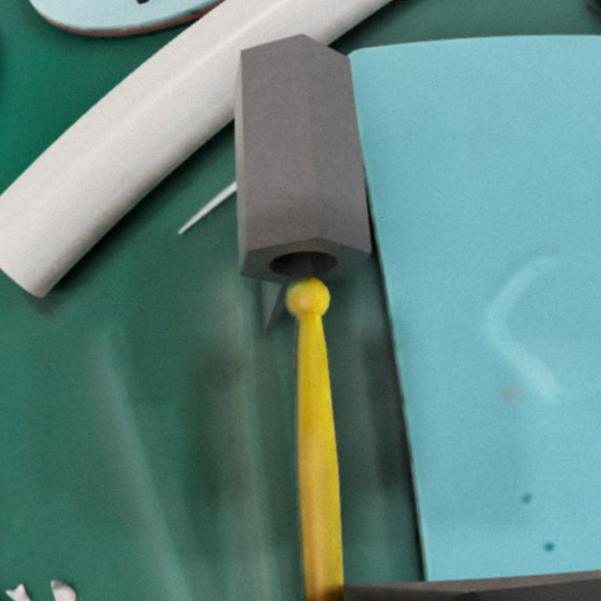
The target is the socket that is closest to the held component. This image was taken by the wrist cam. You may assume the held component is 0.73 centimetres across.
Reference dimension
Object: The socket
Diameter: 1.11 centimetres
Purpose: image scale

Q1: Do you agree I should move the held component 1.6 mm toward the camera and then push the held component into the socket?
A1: Not yet. Tilt the held component's rear end 3 degrees toward the camera, pivoting on its leading end. Then make that move, and push it straight in.
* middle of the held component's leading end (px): (305, 277)
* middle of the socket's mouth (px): (303, 264)
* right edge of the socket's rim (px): (338, 262)
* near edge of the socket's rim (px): (302, 251)
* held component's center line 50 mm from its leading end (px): (323, 591)
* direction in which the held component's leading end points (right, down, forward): [-0.06, -1.00, 0.03]
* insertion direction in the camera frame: [-0.06, -1.00, 0.08]
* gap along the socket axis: 1.6 mm
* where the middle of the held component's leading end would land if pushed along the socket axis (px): (305, 267)
